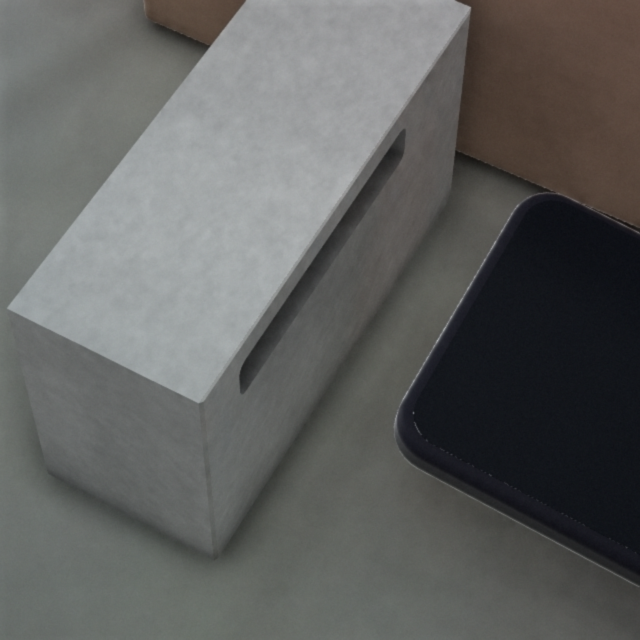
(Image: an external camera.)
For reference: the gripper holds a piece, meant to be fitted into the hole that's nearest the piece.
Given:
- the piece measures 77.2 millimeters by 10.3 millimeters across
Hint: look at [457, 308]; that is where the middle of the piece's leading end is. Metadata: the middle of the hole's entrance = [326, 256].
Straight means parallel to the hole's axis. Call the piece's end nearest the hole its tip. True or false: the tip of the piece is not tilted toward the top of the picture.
False
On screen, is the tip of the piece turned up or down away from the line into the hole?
up
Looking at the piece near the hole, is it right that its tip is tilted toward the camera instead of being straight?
Yes
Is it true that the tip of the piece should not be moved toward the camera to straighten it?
Yes
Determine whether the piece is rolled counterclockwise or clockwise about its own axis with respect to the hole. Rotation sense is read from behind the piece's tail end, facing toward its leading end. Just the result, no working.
counterclockwise
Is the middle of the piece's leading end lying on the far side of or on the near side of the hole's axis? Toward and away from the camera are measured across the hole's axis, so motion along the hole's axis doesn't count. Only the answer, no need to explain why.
near side
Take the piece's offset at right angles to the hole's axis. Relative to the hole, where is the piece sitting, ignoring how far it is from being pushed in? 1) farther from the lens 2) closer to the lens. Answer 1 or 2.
2
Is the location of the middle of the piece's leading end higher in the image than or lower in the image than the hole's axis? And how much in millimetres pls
higher, 1.8 mm
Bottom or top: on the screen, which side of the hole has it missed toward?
top
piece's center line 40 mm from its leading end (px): [615, 390]
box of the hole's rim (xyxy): [238, 123, 406, 399]
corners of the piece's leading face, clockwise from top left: [524, 190], [516, 211], [386, 433], [392, 415]
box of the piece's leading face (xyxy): [386, 190, 524, 433]
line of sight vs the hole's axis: 74 degrees
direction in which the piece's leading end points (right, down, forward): [-0.88, -0.46, 0.15]
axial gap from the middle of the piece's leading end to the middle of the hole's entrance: 34.6 mm
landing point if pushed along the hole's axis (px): [324, 247]
